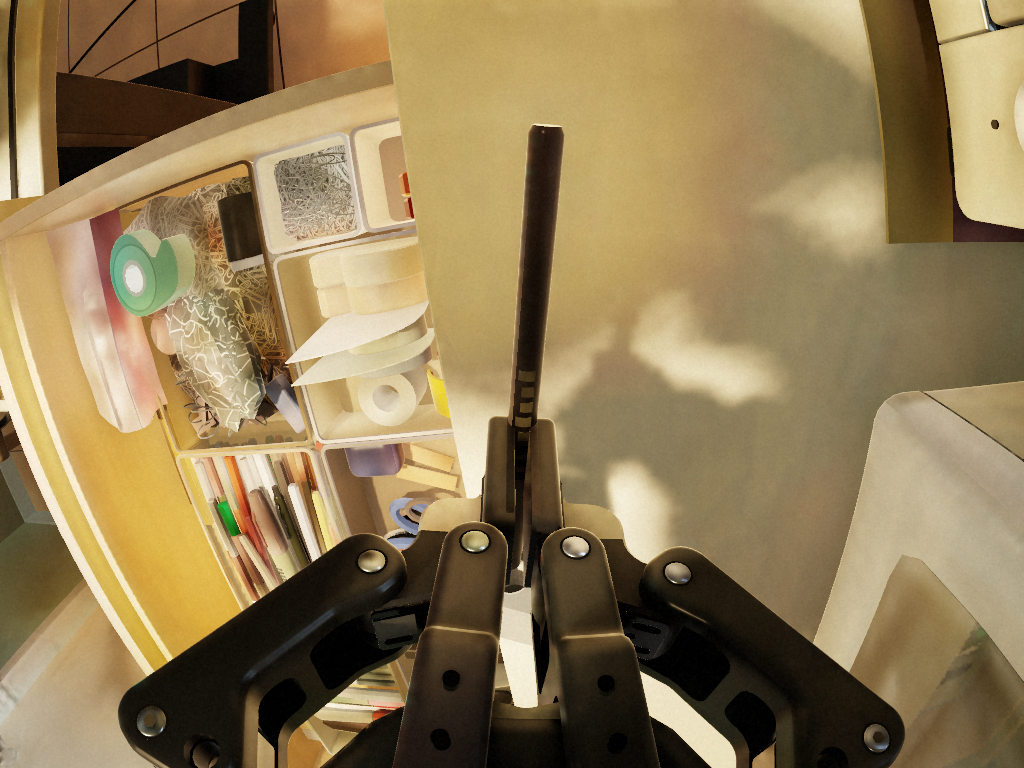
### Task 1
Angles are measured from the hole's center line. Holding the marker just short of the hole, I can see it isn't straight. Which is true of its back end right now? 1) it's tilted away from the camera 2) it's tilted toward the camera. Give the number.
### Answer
1

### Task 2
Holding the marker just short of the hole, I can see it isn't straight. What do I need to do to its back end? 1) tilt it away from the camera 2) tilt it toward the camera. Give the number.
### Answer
2

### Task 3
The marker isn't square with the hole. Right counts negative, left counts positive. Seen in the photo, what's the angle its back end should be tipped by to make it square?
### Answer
10°

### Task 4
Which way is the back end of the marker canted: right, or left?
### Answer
It's canted right.
